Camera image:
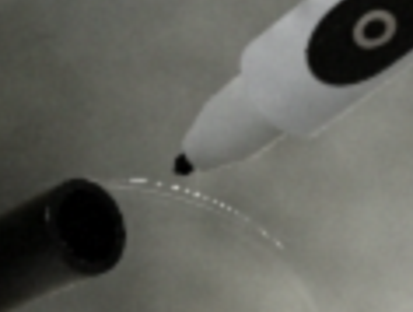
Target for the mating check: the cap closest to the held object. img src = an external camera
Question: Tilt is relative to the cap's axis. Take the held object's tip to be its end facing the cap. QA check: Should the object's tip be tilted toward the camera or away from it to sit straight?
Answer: The tip should be tilted 4° away from the camera.
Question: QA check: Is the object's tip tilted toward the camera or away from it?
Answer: The tip is tilted 4° toward the camera.
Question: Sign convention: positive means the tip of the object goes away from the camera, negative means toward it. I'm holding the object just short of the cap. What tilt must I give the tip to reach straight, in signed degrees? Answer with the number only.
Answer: 4
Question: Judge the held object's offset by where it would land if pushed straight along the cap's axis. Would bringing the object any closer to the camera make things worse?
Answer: No
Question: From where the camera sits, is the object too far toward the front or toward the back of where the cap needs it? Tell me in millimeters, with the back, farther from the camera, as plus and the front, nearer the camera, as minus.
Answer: +1.9 mm
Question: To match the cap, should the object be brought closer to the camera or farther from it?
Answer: Closer
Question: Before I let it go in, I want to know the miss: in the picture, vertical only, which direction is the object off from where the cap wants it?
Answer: Up
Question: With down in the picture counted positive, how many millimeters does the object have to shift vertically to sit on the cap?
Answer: 1.2 mm
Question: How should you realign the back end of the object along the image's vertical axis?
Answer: Tilt it down
